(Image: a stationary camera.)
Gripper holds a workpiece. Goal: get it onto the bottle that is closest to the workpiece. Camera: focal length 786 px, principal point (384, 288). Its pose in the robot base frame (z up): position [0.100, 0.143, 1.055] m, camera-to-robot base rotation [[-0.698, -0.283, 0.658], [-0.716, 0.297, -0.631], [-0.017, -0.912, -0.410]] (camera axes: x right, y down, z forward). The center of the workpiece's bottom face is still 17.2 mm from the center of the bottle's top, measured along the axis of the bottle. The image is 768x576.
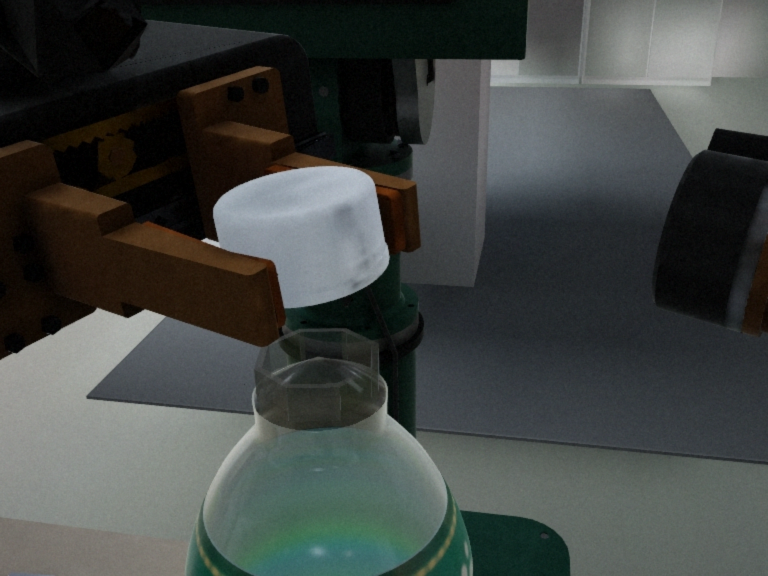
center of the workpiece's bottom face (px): (309, 271)
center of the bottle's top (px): (318, 355)
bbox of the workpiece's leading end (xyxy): [228, 239, 390, 310]
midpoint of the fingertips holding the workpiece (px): (343, 257)
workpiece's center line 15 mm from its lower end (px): (293, 195)
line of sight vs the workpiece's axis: 67 degrees
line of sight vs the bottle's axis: 61 degrees
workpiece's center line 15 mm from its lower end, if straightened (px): (304, 194)
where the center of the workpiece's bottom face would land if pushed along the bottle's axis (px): (314, 352)
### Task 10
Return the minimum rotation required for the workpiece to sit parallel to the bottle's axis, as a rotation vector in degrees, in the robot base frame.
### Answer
[6, -4, 0]
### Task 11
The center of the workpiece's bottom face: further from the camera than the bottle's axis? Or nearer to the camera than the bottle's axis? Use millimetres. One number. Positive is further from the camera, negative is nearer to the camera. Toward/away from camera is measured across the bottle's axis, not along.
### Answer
+1.4
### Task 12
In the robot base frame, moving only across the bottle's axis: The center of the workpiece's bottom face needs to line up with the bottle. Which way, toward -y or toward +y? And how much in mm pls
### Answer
+y, 0.3 mm
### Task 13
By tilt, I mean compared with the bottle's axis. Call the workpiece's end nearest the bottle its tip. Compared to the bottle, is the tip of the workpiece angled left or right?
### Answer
Right.
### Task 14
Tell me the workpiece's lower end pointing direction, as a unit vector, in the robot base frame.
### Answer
[-0.07, -0.11, -0.99]
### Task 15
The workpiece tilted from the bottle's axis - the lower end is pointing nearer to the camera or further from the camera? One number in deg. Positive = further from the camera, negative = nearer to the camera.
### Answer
+1
